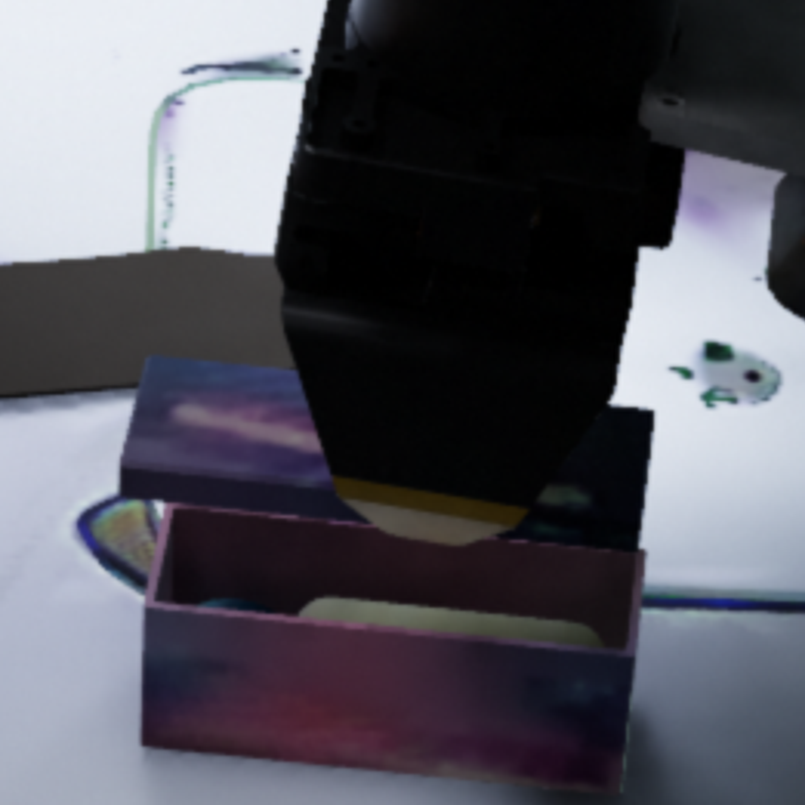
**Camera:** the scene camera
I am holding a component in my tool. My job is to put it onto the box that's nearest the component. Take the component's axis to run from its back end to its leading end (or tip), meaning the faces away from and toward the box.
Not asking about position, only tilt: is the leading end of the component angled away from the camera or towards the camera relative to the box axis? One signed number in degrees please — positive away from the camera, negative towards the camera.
-2
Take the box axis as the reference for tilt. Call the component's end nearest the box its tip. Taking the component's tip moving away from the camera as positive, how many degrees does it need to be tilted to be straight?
2°
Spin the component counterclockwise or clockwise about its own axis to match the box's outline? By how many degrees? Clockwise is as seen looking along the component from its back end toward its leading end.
Counterclockwise, 1°
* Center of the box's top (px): [396, 578]
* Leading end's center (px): [388, 468]
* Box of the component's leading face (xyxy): [117, 385, 652, 553]
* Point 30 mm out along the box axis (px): [404, 454]
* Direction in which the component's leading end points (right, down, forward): [-0.08, 0.79, 0.61]
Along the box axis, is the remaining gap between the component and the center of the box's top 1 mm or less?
No
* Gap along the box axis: 26.9 mm
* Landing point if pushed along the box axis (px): [381, 579]
